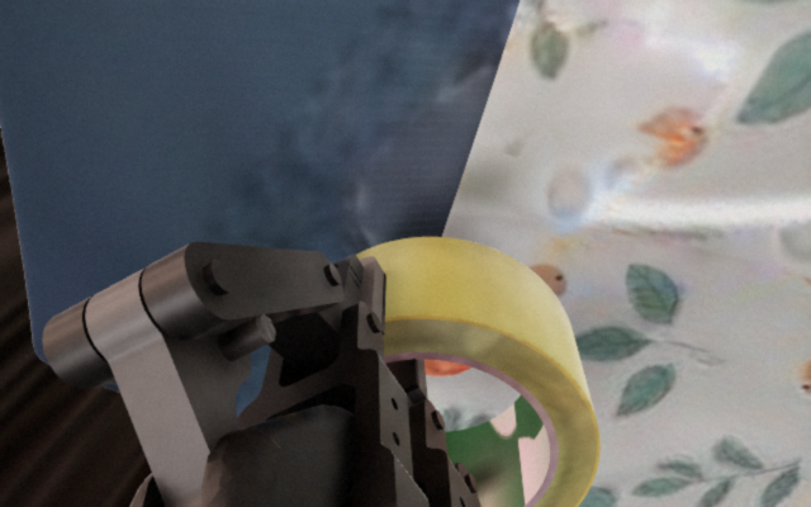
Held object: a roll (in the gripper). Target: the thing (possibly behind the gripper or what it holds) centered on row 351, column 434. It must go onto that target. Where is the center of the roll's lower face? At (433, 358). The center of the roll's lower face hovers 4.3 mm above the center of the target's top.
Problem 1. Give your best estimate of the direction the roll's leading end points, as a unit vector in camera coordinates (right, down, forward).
[0.08, -0.48, 0.88]

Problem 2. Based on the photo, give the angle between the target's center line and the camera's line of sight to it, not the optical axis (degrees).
37°

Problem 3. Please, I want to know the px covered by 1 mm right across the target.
2.6

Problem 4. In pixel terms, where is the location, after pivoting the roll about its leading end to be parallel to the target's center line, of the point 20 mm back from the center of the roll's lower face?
(427, 393)

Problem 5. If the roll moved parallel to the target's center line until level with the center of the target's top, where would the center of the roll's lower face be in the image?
(434, 352)

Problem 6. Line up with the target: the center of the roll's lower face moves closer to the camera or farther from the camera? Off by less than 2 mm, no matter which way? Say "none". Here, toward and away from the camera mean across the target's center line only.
none

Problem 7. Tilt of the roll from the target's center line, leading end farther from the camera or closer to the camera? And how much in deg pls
closer, 1°

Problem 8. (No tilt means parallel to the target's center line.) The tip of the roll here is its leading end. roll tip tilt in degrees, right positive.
-4

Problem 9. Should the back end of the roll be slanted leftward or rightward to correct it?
It should be slanted leftward.
